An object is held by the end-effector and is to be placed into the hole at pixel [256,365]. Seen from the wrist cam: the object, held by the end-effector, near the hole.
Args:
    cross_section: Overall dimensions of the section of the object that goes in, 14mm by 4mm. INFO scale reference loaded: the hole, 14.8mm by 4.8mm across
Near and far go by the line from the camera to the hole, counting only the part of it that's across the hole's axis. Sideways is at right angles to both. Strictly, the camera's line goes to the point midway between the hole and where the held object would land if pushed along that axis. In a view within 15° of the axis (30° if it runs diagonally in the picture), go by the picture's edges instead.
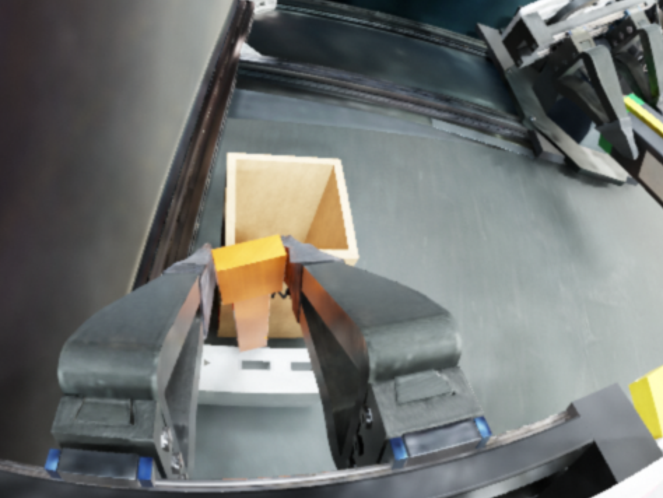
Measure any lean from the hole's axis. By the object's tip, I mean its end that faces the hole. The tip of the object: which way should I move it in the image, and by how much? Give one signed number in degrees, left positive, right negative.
6°
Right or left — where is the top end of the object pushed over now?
It is pushed over to the left.
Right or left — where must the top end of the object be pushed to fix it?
It must be pushed to the right.
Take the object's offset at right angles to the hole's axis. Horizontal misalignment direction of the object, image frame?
left
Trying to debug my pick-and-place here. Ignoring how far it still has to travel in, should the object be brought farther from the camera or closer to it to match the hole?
Closer
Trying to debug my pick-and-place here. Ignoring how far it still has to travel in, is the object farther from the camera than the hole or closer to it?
Farther
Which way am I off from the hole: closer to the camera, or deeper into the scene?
Deeper into the scene.
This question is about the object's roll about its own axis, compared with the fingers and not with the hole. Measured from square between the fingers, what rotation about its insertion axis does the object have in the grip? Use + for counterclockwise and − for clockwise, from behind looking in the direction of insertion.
12°
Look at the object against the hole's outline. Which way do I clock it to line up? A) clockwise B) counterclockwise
A
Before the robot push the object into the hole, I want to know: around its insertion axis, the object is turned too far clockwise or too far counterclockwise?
Too far counterclockwise
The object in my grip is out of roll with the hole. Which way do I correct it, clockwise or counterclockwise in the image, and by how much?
Clockwise, by 16°.
